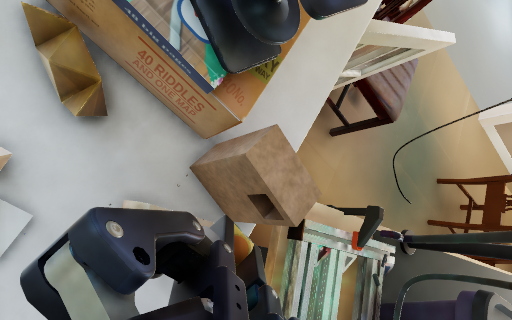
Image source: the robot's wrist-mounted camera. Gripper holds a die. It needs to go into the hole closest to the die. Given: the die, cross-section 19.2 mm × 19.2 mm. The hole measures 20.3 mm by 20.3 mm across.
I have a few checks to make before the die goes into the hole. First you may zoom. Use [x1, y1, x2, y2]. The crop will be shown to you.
[190, 170, 290, 270]
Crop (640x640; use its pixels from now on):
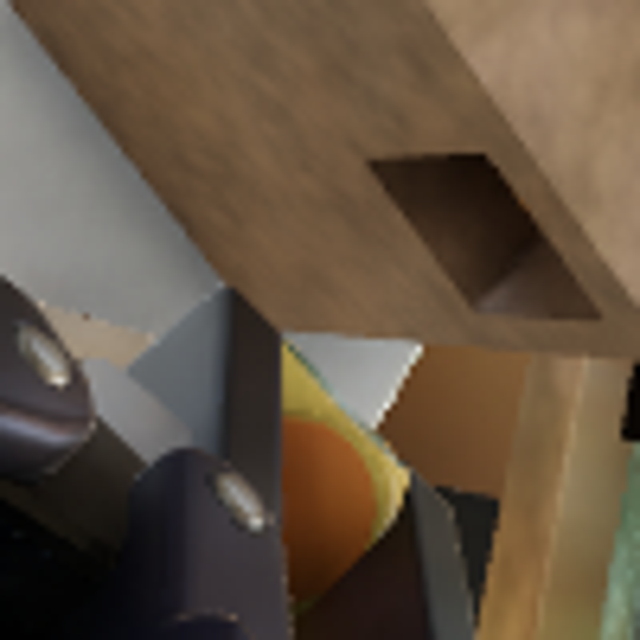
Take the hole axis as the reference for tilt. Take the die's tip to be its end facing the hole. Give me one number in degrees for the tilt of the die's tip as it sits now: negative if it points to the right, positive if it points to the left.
-4.3°
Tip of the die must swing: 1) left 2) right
1
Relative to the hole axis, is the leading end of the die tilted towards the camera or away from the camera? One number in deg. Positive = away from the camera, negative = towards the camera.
-22.8
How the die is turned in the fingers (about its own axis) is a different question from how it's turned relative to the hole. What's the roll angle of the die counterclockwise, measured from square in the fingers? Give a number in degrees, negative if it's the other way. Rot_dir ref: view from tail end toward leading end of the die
-0.5
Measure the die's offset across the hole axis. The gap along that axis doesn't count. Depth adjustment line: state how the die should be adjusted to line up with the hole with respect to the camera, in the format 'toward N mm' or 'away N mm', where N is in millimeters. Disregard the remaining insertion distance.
toward 5 mm
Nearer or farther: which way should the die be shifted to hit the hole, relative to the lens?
Nearer
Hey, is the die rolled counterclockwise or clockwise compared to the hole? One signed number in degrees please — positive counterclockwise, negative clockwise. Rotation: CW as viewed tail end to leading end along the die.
5.3
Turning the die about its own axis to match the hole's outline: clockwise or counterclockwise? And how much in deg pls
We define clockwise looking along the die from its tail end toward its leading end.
5.3 degrees clockwise
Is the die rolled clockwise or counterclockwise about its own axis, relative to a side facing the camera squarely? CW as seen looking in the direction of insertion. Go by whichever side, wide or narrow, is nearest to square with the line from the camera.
clockwise
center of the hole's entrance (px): (481, 238)
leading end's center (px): (340, 400)
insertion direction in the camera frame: [0.61, -0.60, 0.52]
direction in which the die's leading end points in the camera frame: [0.72, -0.68, 0.14]
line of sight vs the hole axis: 64.0 degrees
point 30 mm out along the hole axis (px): (272, 474)
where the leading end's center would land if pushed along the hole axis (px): (466, 257)
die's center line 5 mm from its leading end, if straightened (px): (305, 440)
